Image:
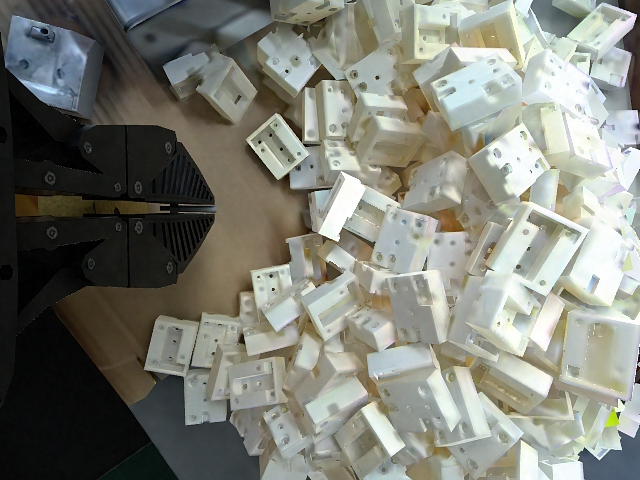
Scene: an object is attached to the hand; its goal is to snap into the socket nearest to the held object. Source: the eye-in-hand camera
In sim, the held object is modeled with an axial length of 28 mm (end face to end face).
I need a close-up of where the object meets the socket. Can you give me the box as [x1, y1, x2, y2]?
[80, 140, 230, 290]
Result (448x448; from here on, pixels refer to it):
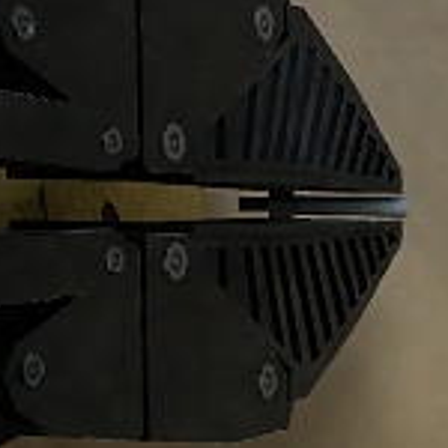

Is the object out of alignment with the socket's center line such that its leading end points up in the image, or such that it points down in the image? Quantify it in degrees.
up, 10.8°

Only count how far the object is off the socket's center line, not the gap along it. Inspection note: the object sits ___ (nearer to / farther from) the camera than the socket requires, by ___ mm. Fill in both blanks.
Nearer to, 4 mm

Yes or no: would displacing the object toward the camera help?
No

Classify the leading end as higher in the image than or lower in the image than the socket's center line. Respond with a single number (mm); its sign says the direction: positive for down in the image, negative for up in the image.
-1

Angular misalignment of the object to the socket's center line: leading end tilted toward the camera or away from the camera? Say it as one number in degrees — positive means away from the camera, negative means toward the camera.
-7.3
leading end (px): [239, 203]
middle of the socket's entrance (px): [112, 225]
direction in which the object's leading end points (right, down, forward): [-0.96, -0.01, -0.29]
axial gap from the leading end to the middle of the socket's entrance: 22 mm
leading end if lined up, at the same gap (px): [244, 205]
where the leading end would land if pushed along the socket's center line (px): [104, 223]
